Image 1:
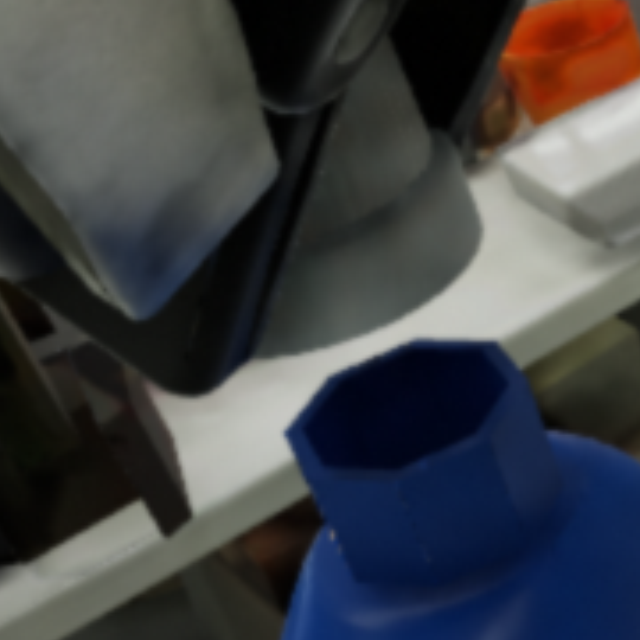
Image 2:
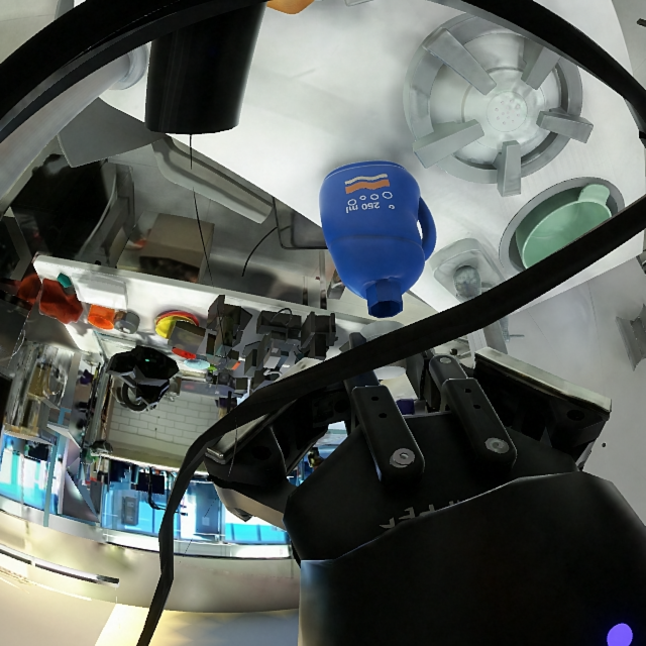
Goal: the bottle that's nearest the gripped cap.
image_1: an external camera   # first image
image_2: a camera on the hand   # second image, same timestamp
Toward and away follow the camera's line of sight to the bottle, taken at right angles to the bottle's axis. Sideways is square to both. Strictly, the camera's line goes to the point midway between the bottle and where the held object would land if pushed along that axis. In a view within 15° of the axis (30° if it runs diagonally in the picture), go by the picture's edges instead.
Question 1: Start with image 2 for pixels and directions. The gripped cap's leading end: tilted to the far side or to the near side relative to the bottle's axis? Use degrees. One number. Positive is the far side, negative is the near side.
0

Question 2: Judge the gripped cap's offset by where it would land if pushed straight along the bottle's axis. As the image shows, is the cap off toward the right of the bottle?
No

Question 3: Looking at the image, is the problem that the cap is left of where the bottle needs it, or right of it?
It's left of it.

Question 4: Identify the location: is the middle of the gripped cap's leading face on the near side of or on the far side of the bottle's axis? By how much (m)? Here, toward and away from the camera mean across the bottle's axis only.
0.0042 m to the far side

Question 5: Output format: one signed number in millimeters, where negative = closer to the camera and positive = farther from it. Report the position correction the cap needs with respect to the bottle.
-4.2
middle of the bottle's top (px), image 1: [405, 406]
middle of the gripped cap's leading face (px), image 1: [328, 274]
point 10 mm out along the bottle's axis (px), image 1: [364, 303]
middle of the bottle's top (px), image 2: [385, 309]
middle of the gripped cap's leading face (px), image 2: [383, 331]
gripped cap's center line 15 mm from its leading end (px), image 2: [386, 357]
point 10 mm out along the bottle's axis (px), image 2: [387, 325]
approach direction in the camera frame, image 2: [-0.02, -0.87, 0.50]
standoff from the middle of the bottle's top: 0.0109 m
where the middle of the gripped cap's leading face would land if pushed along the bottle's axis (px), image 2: [380, 313]
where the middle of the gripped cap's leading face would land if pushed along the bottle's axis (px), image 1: [373, 385]

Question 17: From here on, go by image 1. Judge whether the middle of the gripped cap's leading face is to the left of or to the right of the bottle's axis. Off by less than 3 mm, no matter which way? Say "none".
none

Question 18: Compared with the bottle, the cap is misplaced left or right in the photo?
Left
